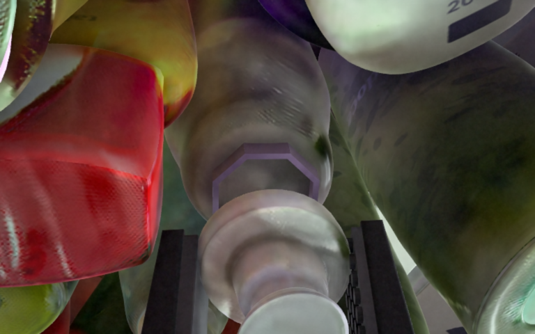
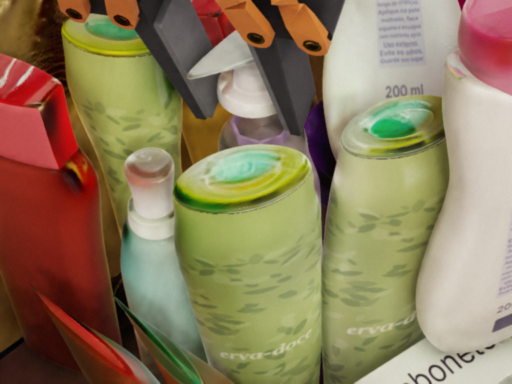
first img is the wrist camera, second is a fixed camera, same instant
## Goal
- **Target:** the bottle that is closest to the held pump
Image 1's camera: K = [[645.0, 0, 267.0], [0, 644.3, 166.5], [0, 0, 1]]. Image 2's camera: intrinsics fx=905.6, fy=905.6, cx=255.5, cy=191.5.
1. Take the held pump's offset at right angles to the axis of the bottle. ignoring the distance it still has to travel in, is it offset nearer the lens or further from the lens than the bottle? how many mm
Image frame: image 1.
further from the lens, 1.6 mm

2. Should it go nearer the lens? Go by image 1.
Yes

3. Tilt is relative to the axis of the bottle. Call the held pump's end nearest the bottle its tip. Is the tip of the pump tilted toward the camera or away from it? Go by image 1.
away

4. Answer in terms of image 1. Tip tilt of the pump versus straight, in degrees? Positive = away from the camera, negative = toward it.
+2°
